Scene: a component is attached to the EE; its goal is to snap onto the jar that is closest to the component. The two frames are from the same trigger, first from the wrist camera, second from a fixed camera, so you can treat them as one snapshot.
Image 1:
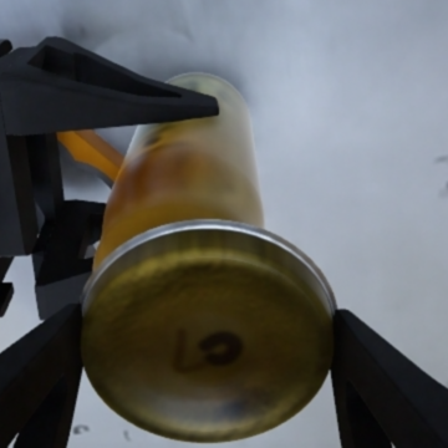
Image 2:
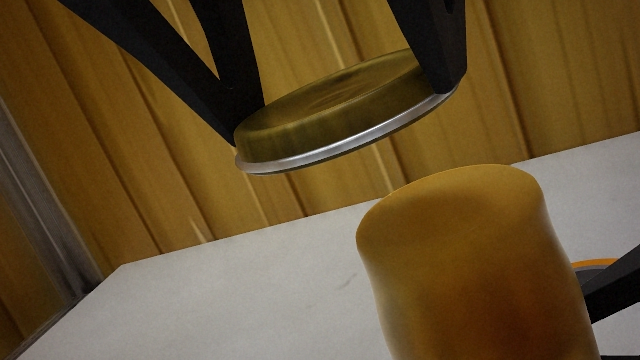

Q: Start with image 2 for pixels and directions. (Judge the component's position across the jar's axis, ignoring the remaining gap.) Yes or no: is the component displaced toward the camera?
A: Yes
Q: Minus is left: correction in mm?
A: 16 mm
